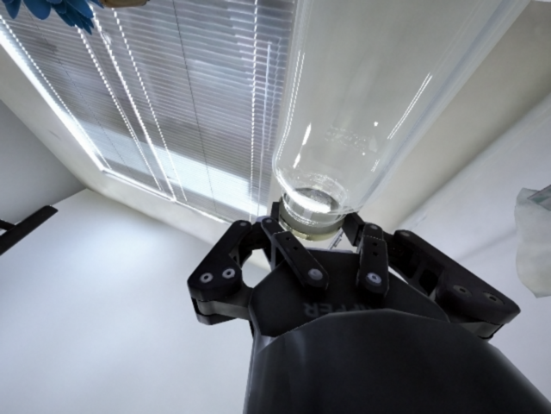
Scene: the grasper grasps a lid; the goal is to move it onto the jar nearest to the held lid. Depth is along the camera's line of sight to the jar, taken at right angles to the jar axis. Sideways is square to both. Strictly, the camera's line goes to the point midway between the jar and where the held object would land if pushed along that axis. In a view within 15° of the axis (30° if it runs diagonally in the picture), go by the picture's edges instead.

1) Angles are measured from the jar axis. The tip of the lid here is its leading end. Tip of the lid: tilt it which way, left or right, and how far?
4° to the right
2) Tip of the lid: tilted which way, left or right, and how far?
4° to the left
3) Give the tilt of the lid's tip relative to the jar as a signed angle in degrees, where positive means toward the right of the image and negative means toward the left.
-4°
